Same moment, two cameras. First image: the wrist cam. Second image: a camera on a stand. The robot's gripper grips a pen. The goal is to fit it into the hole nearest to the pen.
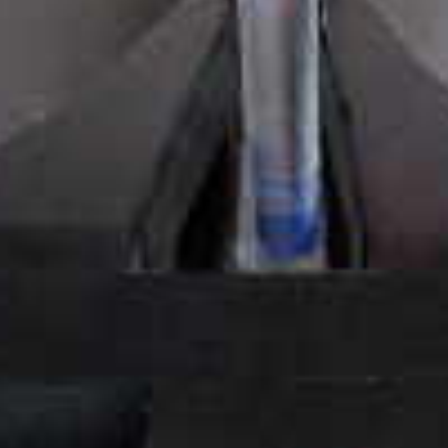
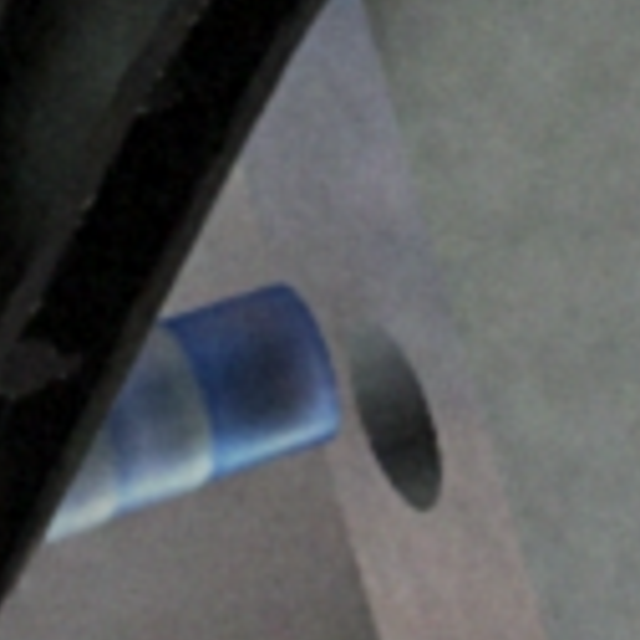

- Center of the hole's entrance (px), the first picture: (273, 250)
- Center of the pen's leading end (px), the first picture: (287, 243)
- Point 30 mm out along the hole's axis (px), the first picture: (264, 30)
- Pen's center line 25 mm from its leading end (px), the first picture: (280, 62)
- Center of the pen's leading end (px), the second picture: (311, 359)
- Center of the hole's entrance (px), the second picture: (394, 414)
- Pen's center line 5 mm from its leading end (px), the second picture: (212, 391)
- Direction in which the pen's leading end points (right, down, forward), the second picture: [0.89, -0.27, 0.37]
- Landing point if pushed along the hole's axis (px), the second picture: (371, 338)
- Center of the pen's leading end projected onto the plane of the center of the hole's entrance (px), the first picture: (288, 264)
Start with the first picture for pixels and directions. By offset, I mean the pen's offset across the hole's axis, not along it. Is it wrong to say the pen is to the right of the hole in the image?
No
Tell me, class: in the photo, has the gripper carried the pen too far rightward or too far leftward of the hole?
It has carried it too far rightward.
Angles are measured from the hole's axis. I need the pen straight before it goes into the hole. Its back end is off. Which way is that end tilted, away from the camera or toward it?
Toward the camera.
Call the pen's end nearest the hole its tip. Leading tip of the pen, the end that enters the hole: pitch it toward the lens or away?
Toward the lens
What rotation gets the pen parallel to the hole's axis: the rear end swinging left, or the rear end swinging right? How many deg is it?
0 degrees
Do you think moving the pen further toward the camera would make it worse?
Yes
